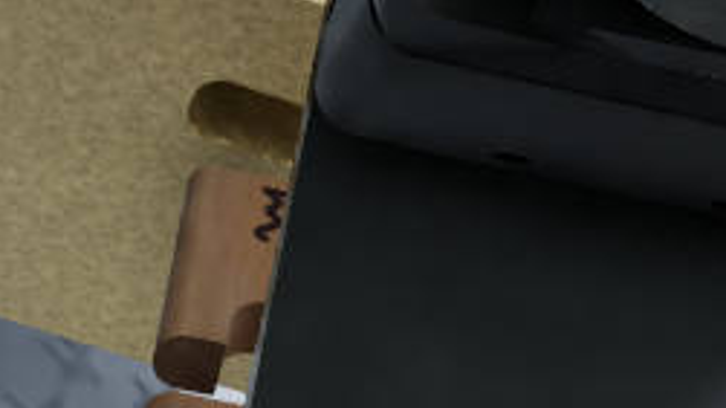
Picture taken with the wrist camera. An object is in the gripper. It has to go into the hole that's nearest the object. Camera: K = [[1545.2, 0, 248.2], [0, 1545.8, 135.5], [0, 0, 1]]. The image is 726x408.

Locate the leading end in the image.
(278, 204)
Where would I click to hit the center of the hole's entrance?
(285, 133)
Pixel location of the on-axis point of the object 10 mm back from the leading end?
(273, 244)
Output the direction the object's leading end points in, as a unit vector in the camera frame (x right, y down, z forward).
[0.08, -0.55, 0.83]
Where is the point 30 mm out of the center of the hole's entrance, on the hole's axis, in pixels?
(269, 270)
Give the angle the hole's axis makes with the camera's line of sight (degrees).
41 deg
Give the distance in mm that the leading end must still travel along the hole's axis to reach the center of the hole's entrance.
11.4 mm
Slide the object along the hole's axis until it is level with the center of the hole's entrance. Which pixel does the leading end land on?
(284, 155)
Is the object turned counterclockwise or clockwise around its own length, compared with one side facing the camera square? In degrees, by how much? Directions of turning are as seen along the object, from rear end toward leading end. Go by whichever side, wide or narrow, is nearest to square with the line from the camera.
Clockwise, 7 deg
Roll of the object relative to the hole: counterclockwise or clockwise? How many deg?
Counterclockwise, 9 deg
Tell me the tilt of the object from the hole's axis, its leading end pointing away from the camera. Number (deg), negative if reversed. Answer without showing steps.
8
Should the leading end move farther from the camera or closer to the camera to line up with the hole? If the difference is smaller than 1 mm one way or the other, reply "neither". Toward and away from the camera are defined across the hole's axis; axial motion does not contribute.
Closer
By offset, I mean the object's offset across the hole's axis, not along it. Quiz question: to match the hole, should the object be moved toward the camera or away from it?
Toward it
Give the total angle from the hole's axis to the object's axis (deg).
8 deg
